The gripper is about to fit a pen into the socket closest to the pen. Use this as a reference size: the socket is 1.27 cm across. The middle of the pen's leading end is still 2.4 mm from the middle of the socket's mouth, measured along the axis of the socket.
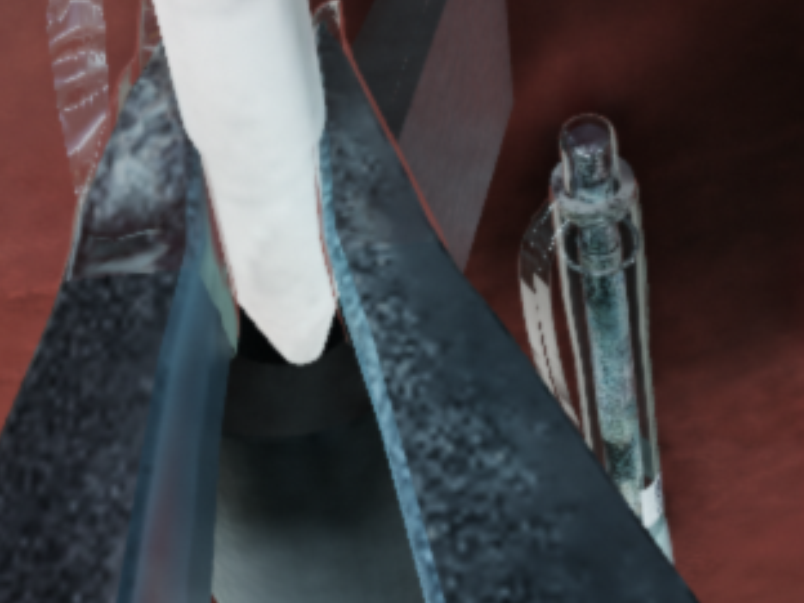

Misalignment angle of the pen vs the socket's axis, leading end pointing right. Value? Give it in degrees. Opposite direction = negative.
0

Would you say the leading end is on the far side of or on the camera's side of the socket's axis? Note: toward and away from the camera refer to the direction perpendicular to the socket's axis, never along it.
camera's side

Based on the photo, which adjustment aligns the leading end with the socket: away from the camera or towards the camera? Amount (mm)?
away, 6 mm

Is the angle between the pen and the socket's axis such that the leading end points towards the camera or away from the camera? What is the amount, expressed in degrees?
away, 1 degree

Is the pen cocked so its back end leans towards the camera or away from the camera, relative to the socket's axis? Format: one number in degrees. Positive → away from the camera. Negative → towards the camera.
-1
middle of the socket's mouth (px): (285, 299)
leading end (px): (301, 345)
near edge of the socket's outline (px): (299, 362)
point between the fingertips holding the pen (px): (256, 61)
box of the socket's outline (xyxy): [209, 237, 363, 364]
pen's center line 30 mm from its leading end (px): (250, 94)
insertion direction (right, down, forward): [0.17, 0.70, 0.69]
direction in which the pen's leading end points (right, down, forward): [0.16, 0.70, 0.70]
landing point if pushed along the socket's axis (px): (305, 362)
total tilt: 1 degree
